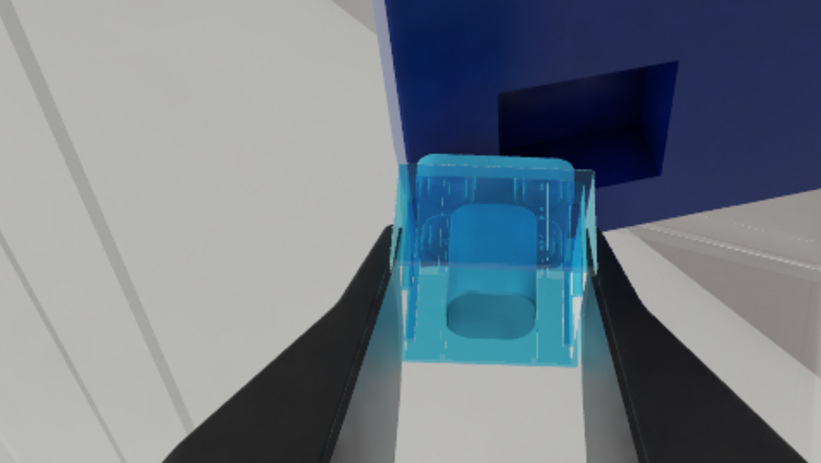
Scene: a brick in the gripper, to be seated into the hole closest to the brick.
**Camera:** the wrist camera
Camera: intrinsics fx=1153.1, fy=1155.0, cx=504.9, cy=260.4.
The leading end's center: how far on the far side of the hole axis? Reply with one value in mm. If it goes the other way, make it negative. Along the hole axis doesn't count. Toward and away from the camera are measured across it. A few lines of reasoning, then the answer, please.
Leading end at (493, 201), hole at (585, 137)
Gap along the axis ≈ 15.2 mm
Pushed straight in, it lands at (475, 137)
Its miss has a component of 33.5 px to the near side
Scale that way ≈ 3.37 px/mm
Offset = 33.5 / 3.37 = 9.9 mm
Answer: -9.9
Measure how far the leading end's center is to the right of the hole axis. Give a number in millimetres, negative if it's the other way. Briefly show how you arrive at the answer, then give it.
Leading end at (493, 201), hole at (585, 137)
Gap along the axis ≈ 15.2 mm
Pushed straight in, it lands at (475, 137)
Its miss has a component of 104.3 px left
Scale that way ≈ 5.37 px/mm
Offset = 104.3 / 5.37 = 19.4 mm
Answer: -19.4
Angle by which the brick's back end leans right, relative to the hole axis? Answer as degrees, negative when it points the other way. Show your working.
Leading end at (493, 201)
20 mm back along its center line: (491, 297)
If it were straight, that would be at (519, 295)
The difference has a component of 27.7 px left
At about 5.99 px/mm, that's 27.7 / 5.99 = 4.6 mm
Its back end leans asin(4.6 / 20) = 13° that way, so its leading end points right
Answer: -13
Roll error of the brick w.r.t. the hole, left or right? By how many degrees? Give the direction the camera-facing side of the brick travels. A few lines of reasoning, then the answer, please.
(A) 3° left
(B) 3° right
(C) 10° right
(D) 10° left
Across its leading end, its midline runs from (418, 199) to (568, 204)
Matched to the hole, that would run from (418, 201) to (568, 202)
So it's rolled about 3° right
Answer: B
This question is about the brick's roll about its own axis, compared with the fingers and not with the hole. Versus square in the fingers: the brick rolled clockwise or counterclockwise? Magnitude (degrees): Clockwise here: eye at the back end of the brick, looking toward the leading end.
clockwise, 2°
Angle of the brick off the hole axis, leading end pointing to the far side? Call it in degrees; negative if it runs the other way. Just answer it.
3
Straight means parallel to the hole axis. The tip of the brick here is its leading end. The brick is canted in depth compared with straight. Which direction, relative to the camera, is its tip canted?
Away from the camera
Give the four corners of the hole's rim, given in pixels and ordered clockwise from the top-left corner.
(497, 93), (679, 60), (661, 175), (501, 206)
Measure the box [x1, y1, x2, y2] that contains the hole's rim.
[497, 60, 679, 206]
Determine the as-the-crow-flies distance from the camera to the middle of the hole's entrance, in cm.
22.1 cm
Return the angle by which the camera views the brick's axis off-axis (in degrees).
53°
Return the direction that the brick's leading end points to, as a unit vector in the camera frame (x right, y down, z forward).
[0.01, -0.83, 0.56]
